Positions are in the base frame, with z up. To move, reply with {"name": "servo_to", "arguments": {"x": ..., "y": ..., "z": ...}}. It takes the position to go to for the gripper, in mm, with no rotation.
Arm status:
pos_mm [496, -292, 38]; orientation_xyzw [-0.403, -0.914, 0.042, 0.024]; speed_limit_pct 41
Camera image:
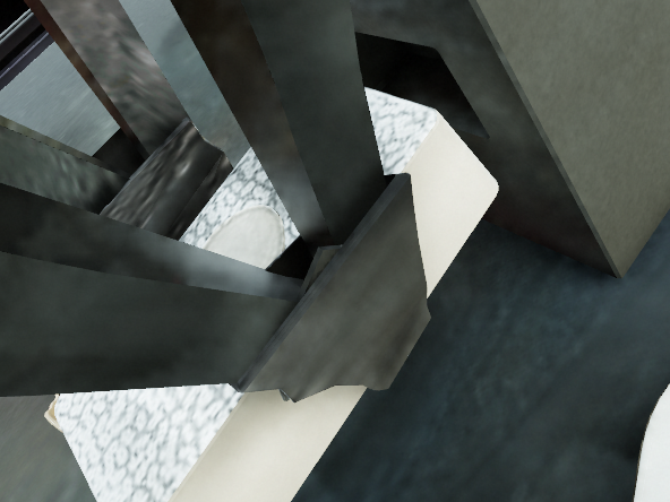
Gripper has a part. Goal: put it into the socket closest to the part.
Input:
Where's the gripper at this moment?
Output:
[496, -292, 38]
